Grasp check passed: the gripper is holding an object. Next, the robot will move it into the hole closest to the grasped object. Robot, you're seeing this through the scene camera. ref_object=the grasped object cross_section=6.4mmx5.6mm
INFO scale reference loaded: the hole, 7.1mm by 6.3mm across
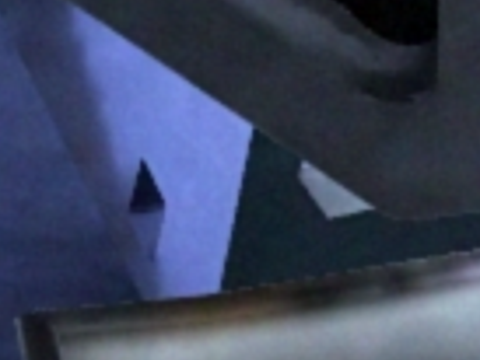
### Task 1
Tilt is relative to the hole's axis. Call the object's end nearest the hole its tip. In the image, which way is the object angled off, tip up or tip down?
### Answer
Tip down
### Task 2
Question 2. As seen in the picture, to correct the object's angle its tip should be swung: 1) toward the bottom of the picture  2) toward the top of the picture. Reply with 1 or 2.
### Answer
2
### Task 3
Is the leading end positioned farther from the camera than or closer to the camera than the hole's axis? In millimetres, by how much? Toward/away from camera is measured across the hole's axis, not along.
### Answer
Closer, 6 mm
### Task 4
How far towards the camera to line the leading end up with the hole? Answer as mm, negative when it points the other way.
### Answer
-6
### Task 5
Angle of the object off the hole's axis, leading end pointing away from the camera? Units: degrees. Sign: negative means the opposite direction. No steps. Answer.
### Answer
11
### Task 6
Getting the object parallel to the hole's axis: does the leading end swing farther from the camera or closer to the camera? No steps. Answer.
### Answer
Closer
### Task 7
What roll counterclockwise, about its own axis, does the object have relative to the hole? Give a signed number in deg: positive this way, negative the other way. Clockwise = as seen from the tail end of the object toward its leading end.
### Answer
0
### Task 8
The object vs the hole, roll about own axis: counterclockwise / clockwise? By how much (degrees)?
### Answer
0 degrees
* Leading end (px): (321, 168)
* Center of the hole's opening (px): (147, 210)
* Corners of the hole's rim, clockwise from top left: (142, 155), (166, 206), (152, 266), (126, 215)
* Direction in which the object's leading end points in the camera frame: [-0.79, 0.21, 0.58]
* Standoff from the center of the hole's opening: 17 mm
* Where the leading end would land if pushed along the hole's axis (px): (120, 194)
